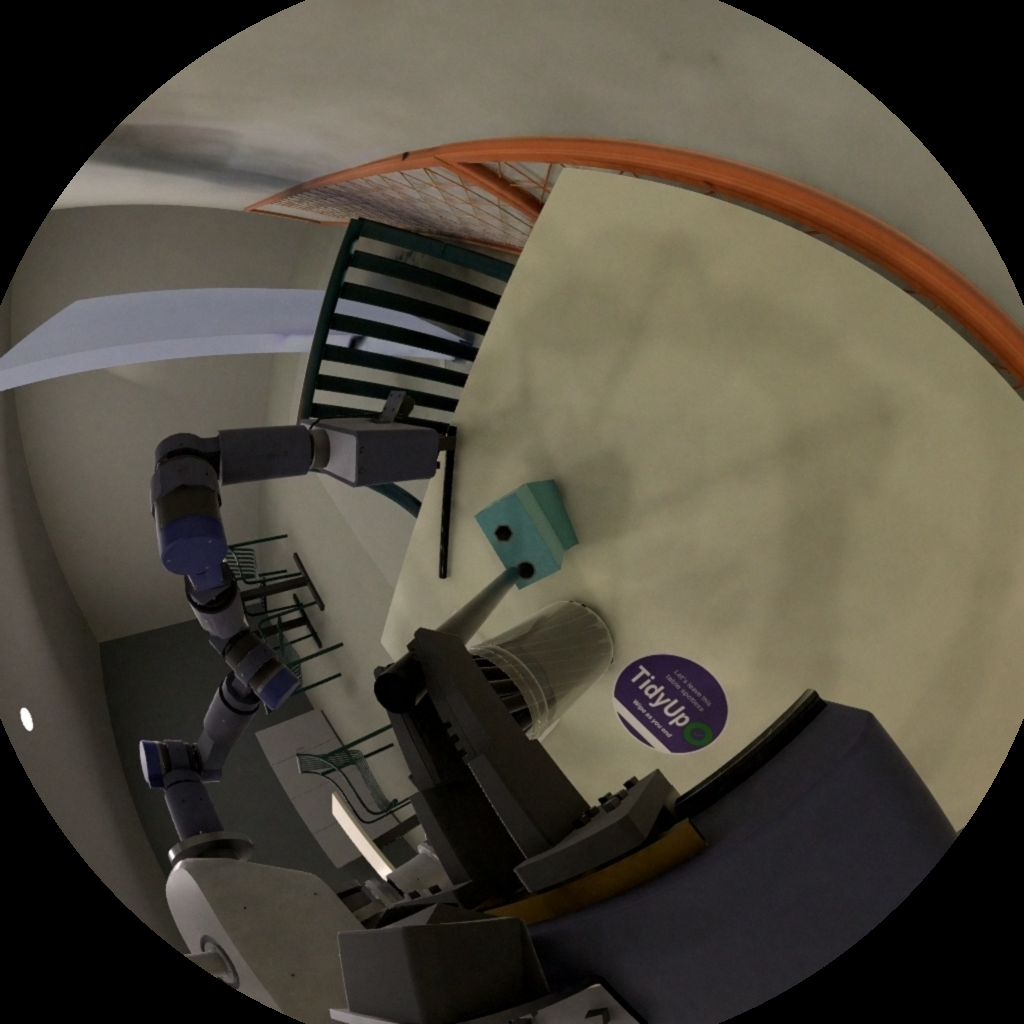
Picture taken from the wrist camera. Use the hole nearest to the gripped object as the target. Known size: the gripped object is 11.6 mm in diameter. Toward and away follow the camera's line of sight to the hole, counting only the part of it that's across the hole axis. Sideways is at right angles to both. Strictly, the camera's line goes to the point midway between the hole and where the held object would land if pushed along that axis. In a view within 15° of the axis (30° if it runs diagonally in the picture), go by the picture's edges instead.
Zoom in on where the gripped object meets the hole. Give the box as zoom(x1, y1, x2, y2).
zoom(480, 510, 580, 610)
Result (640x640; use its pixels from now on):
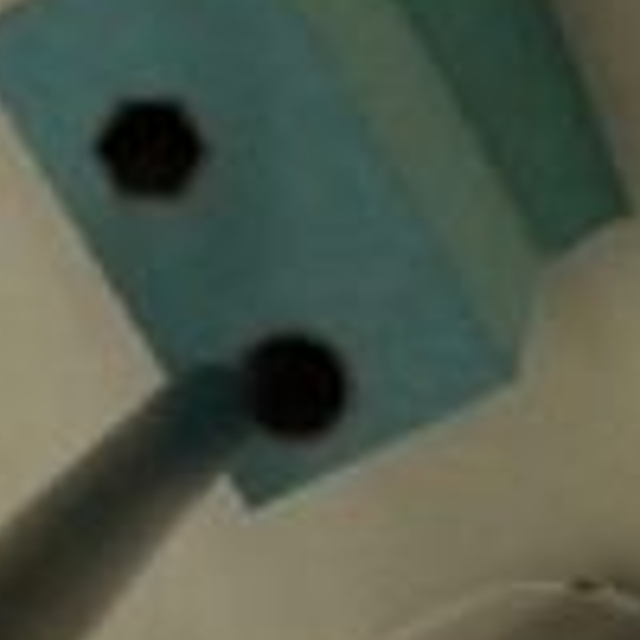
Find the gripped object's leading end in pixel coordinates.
(207, 411)
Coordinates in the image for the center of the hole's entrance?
(292, 387)
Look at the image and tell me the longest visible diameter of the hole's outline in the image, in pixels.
110
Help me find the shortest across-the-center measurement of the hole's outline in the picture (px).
100
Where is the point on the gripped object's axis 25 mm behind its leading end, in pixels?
(173, 447)
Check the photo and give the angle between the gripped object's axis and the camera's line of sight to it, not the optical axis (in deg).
12.1
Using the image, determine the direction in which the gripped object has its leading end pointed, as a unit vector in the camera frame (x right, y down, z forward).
[0.15, 0.01, 0.99]
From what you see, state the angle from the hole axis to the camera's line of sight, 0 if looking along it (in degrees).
22.7
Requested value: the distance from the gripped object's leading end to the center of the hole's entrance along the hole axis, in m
0.019
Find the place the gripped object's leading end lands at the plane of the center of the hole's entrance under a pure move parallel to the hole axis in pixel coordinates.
(238, 354)
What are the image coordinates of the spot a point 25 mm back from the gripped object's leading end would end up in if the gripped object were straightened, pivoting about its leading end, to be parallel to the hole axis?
(163, 496)
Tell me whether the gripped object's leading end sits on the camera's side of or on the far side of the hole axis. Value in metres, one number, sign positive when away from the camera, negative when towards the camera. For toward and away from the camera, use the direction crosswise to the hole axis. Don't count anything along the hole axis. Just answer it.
-0.001
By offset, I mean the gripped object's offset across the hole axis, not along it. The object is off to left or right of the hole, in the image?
Left
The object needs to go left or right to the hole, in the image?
Right
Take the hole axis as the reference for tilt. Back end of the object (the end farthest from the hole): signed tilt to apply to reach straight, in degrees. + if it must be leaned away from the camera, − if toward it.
12.6°
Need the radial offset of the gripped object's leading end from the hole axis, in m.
0.008
